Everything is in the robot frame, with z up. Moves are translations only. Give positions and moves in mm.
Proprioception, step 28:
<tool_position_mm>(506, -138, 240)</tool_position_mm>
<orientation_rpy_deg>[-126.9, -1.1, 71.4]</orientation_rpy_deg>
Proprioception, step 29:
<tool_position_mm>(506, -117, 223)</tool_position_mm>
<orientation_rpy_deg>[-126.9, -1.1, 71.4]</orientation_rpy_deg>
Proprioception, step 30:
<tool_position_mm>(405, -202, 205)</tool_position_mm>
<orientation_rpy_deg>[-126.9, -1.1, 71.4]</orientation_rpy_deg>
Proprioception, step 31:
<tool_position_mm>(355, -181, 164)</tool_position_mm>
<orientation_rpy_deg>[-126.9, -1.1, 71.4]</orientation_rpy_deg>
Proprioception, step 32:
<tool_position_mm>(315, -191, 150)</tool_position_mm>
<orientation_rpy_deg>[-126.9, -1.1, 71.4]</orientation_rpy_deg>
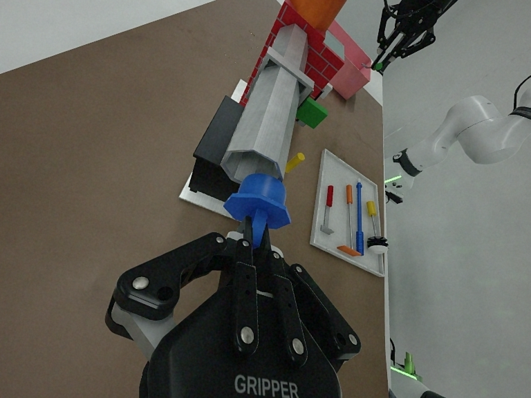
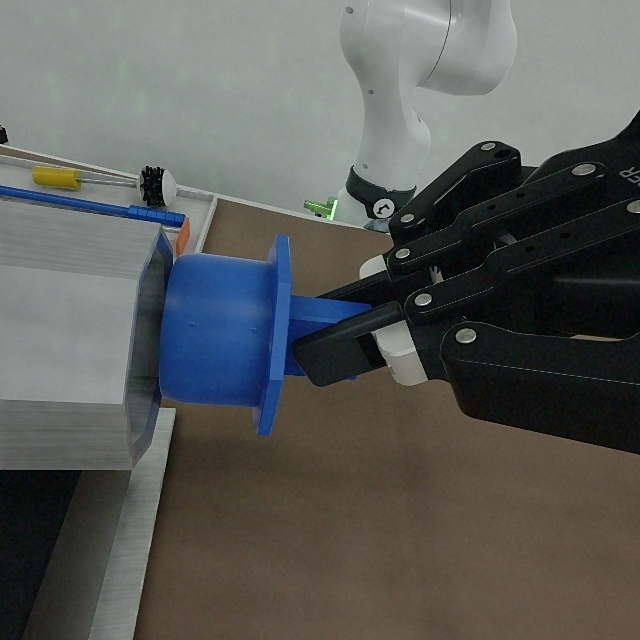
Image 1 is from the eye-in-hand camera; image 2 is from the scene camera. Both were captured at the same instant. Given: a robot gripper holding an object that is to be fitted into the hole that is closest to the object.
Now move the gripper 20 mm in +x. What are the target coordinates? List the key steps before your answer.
Now at (315, -191, 150)
Move by (20, 0, 0)
x: 315 + 20 = 335
y: -191 + 0 = -191
z: 150 + 0 = 150
So: (335, -191, 150)
